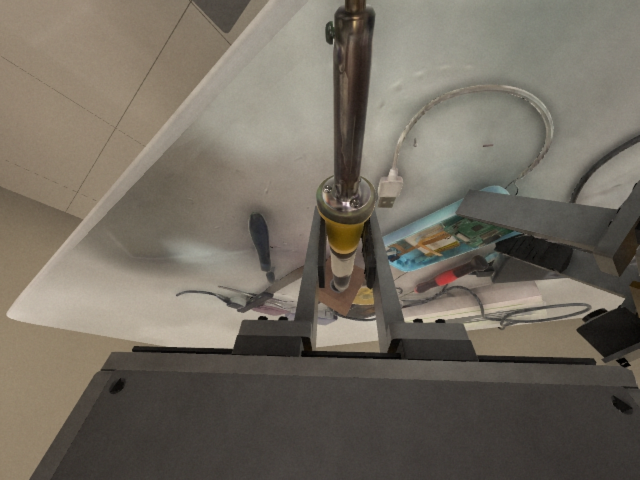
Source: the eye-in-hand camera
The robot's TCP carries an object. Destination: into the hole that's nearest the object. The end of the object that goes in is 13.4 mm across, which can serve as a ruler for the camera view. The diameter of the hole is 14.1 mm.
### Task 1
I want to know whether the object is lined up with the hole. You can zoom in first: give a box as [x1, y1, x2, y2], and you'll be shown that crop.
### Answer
[280, 250, 380, 350]
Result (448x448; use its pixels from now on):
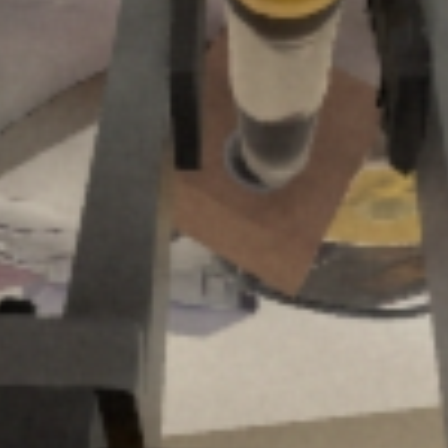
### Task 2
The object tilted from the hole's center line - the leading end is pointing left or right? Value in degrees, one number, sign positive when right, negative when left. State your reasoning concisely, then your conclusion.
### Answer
Leading end at (274, 174)
50 mm back along its center line: (279, 68)
If it were straight, that would be at (311, 66)
The difference has a component of 30.0 px left
At about 5.72 px/mm, that's 30.0 / 5.72 = 5.2 mm
Its rear end leans asin(5.2 / 50) = 6° that way, so its leading end points right
Answer: 6
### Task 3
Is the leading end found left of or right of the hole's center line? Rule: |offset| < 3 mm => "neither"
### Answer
Right
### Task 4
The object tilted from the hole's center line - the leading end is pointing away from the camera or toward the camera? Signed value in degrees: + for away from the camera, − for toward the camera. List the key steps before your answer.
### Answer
Leading end at (274, 174)
50 mm back along its center line: (279, 68)
If it were straight, that would be at (311, 66)
The difference has a component of 10.2 px toward the camera
At about 4.99 px/mm, that's 10.2 / 4.99 = 2.0 mm
Its rear end leans asin(2.0 / 50) = 2° that way, so its leading end points away from the camera
Answer: 2
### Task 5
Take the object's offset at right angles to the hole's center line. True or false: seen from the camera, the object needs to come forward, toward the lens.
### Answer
False
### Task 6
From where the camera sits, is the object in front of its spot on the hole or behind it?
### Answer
in front
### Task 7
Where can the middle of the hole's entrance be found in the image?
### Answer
(260, 156)
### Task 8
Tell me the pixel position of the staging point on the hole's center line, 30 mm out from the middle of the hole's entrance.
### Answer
(278, 98)
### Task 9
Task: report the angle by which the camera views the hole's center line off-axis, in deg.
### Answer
24°
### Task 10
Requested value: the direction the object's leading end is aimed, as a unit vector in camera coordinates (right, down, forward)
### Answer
[0.05, 0.54, 0.84]
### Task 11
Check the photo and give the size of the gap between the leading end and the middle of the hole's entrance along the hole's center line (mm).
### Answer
10.6 mm
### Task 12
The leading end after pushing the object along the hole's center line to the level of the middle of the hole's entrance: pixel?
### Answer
(268, 192)
